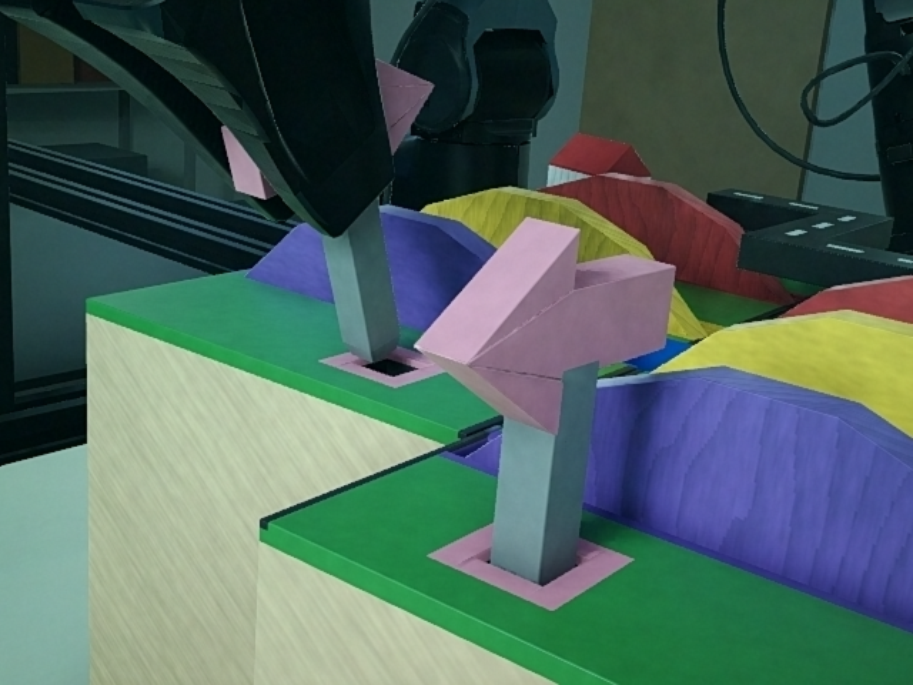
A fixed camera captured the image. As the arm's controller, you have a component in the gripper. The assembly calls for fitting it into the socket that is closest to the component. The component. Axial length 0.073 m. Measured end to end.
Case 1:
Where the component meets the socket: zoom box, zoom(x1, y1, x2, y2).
zoom(260, 220, 460, 420)
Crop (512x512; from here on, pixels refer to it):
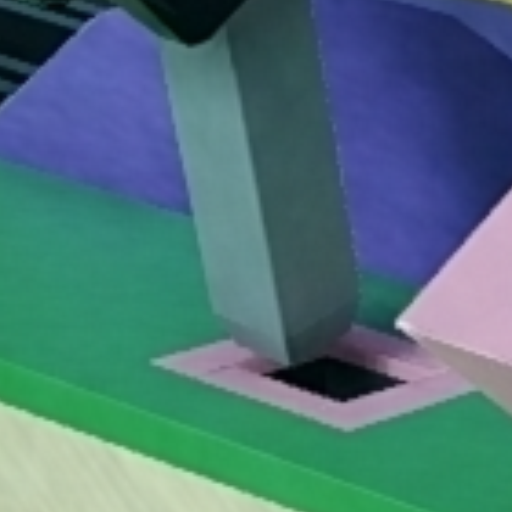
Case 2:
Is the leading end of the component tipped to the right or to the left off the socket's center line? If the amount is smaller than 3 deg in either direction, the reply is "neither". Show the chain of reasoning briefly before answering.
Leading end at (294, 339)
30 mm back along its center line: (239, 45)
If it were straight, that would be at (314, 18)
The difference has a component of 72.0 px to the left
At about 11.41 px/mm, that's 72.0 / 11.41 = 6.3 mm
Its upper end leans asin(6.3 / 30) = 12° that way, so its leading end points to the right
So: right
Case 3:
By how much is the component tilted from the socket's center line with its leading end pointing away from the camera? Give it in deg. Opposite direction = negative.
14
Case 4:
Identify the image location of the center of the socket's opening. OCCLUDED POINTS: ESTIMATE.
(334, 369)
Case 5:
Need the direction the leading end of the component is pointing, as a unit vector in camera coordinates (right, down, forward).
[0.13, 0.85, 0.51]
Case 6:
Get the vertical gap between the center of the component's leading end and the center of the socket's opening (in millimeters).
1.7
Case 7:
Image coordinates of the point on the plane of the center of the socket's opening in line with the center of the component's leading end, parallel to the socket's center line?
(293, 357)
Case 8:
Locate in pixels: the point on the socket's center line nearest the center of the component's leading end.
(335, 351)
